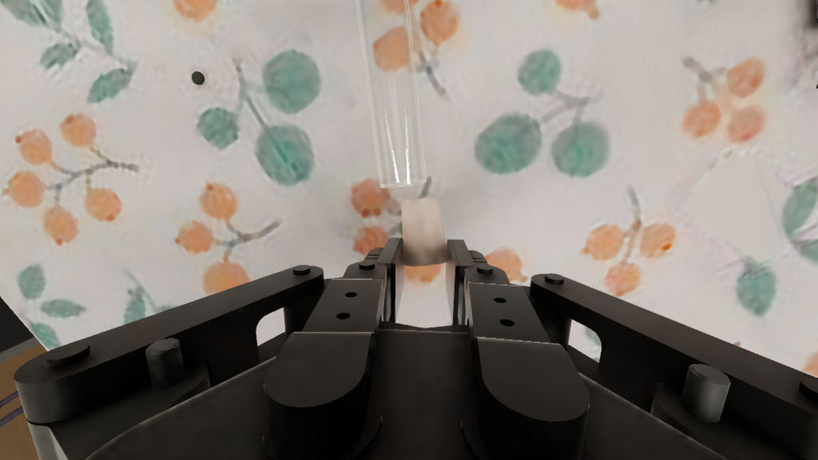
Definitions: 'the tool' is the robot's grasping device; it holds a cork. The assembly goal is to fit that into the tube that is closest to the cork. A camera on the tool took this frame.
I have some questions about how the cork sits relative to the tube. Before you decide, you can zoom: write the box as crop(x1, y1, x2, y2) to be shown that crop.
crop(340, 160, 470, 290)
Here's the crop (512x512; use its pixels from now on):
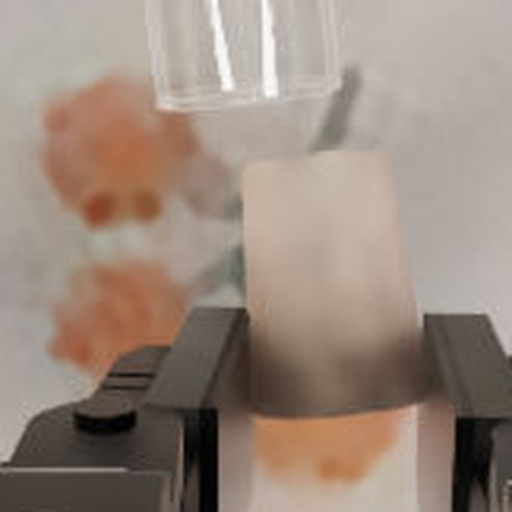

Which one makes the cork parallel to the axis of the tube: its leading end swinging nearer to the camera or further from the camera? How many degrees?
nearer, 12°

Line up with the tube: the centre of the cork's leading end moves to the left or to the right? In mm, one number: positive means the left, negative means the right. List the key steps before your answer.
Leading end at (315, 158), tube at (249, 98)
Gap along the axis ≈ 7.3 mm
Pushed straight in, it lands at (308, 91)
Its miss has a component of 58.7 px to the right
Scale that way ≈ 9.42 px/mm
Offset = 58.7 / 9.42 = 6.2 mm
So: 6.2

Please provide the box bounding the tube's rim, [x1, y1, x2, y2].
[170, 87, 329, 109]

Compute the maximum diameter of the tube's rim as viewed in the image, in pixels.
160 px

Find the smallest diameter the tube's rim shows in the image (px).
12 px

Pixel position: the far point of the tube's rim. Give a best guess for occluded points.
(251, 92)

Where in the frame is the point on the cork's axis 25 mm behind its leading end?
(338, 388)

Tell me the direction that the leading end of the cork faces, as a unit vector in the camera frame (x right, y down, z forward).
[-0.10, -1.00, -0.01]

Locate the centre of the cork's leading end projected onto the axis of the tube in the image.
(257, 165)

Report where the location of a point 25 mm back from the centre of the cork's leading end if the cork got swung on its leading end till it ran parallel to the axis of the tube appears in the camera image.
(338, 379)

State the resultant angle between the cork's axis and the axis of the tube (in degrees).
12°
